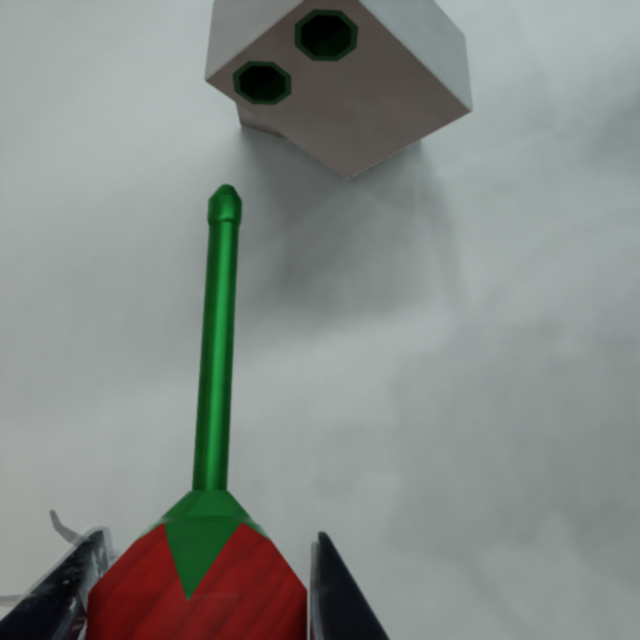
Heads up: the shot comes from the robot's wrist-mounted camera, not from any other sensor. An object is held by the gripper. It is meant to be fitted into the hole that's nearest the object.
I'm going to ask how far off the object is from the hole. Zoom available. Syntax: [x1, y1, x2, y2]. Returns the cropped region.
[0, 0, 380, 380]
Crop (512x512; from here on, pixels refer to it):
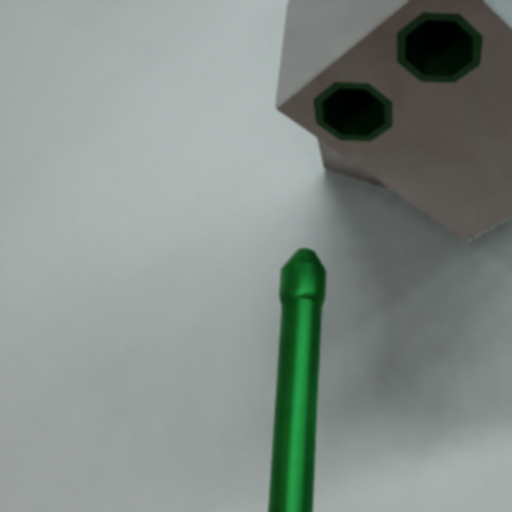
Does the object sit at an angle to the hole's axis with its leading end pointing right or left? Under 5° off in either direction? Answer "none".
none
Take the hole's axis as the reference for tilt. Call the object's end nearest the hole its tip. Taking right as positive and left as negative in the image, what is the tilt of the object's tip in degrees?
-2°
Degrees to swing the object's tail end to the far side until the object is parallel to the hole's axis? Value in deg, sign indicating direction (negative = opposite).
-3
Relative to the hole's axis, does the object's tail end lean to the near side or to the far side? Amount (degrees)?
3° to the far side
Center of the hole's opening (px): (353, 112)
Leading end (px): (305, 252)
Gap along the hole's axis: 26.6 mm
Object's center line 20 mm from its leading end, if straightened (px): (293, 380)
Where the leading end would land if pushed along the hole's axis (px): (318, 106)
